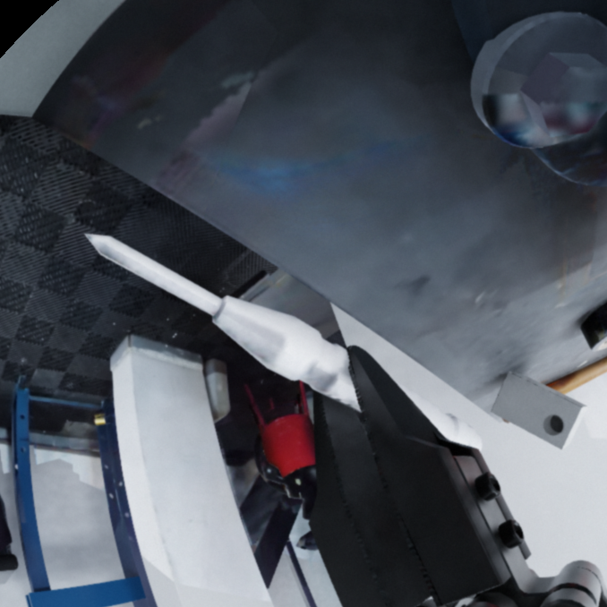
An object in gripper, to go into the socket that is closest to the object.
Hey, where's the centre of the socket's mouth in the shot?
(553, 425)

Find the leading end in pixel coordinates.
(472, 447)

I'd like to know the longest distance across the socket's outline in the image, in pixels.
21 px

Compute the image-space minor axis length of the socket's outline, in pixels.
20 px

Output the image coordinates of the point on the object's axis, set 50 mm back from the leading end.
(376, 395)

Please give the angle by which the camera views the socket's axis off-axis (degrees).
12°

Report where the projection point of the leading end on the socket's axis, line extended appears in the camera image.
(471, 452)

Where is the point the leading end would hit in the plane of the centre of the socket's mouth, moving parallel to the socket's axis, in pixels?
(553, 422)

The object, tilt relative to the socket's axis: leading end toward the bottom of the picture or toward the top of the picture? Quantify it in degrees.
down, 22°

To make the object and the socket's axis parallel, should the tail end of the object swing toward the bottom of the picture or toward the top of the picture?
down

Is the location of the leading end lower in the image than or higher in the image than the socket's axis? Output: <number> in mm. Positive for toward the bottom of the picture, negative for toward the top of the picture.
-2

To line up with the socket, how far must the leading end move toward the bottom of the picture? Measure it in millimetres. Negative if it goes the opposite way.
2

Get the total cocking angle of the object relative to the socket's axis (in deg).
23°
